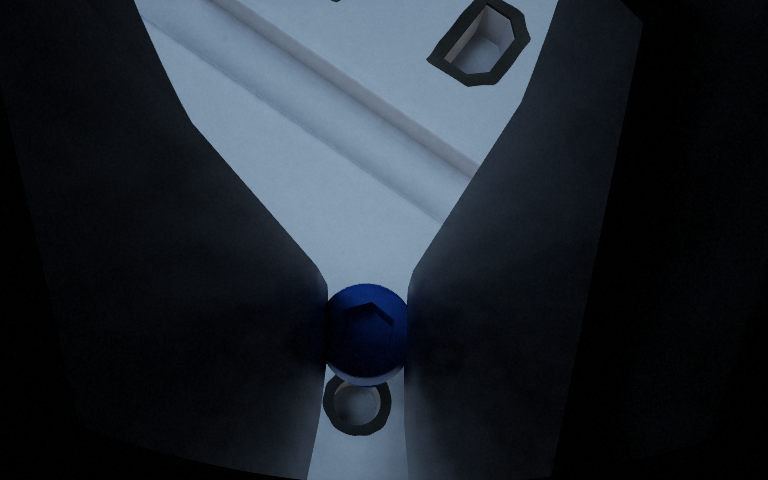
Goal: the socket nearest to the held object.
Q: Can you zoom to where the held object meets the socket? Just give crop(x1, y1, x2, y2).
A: crop(280, 290, 440, 450)
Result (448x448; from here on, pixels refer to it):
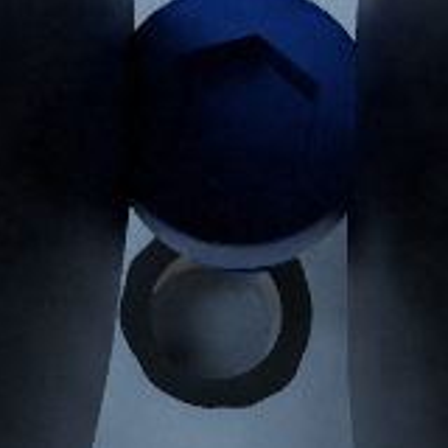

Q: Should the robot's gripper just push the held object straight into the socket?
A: Not yet. Swing the held object's back end 6° to the right, pivoting on its bottom. Shift the held object 3.7 mm toward the bottom of the picture. Then guide it straight in.

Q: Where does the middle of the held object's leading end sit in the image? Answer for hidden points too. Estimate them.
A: (245, 204)

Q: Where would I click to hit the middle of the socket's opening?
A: (216, 310)

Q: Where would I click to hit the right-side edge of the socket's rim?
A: (283, 311)

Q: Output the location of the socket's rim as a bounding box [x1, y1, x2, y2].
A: [150, 244, 282, 378]

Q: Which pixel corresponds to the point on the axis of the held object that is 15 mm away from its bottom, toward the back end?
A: (243, 159)

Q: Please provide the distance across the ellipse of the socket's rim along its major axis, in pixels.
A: 135

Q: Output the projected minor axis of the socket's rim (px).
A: 132

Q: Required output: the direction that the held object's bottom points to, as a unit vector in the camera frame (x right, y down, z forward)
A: [-0.01, 0.30, 0.95]

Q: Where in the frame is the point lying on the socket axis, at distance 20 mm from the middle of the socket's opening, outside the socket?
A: (246, 262)

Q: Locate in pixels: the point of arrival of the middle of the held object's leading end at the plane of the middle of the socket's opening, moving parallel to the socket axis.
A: (218, 254)
